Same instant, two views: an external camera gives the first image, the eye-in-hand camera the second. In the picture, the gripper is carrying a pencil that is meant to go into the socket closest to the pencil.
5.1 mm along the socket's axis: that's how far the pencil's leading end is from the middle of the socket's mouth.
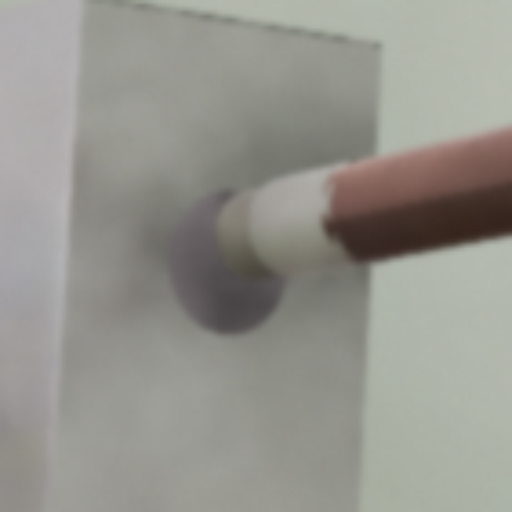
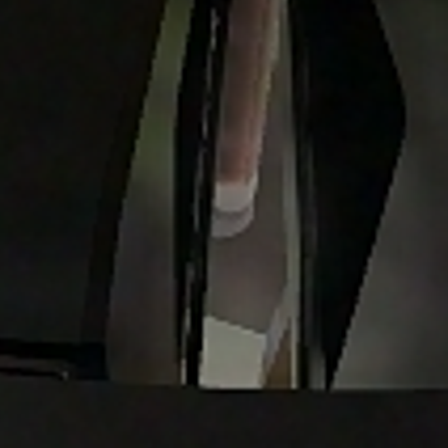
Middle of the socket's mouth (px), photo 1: (229, 262)
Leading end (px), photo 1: (246, 237)
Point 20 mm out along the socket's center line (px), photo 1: (386, 254)
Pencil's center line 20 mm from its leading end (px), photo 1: (404, 203)
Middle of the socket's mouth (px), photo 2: (219, 206)
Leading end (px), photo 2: (229, 204)
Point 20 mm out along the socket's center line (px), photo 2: (224, 144)
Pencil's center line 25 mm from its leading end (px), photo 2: (235, 134)
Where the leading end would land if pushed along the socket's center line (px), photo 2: (227, 219)
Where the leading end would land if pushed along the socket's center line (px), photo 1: (208, 240)
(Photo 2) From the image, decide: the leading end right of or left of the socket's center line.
Right
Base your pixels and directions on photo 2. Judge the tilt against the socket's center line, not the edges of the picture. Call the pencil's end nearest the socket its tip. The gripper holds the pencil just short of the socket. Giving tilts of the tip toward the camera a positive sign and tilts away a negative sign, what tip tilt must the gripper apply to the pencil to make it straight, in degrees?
+5°
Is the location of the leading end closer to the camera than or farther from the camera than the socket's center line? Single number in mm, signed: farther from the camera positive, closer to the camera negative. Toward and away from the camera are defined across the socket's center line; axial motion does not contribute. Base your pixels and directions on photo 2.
-2.1
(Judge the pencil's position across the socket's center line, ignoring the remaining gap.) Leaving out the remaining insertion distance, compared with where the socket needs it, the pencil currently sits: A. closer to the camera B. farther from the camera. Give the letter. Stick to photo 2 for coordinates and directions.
A
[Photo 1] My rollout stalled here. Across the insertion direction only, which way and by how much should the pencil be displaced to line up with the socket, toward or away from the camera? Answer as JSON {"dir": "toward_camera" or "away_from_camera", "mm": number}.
{"dir": "away_from_camera", "mm": 1.9}
